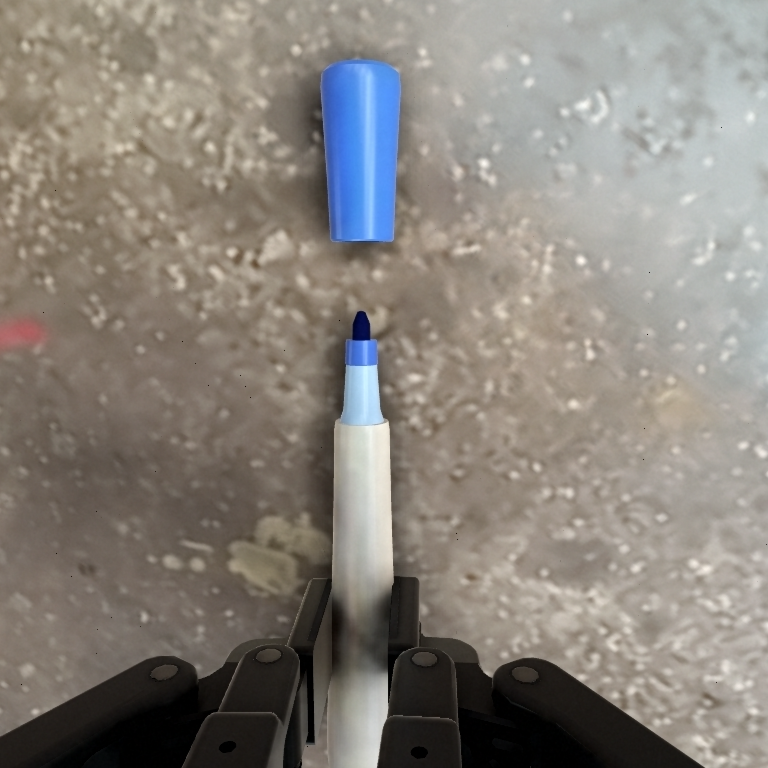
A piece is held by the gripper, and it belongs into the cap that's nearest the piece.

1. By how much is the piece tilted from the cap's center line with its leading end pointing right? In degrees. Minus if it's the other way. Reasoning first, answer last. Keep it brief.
Leading end at [361, 310]
50 mm back along its center line: [362, 508]
If it were straight, that would be at [363, 501]
The difference has a component of 0.7 px left
At about 3.87 px/mm, that's 0.7 / 3.87 = 0.2 mm
Its rear end leans asin(0.2 / 50) = 0° that way
=> 0
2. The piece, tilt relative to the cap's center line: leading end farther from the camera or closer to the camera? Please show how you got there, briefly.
If it were straight, the piece would be seen about 96° from end-on
It's seen about 90° from end-on
Its rear end leans 96 - 90 = 6° closer to the camera, so its leading end points farther from the camera
=> Farther
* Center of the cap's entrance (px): [362, 241]
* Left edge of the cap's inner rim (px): [337, 241]
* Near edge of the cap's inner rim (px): [362, 241]
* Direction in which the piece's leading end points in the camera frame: [0.00, -0.99, -0.13]
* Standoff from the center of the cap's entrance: 16.3 mm
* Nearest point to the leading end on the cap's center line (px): [362, 311]
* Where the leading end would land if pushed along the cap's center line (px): [360, 241]
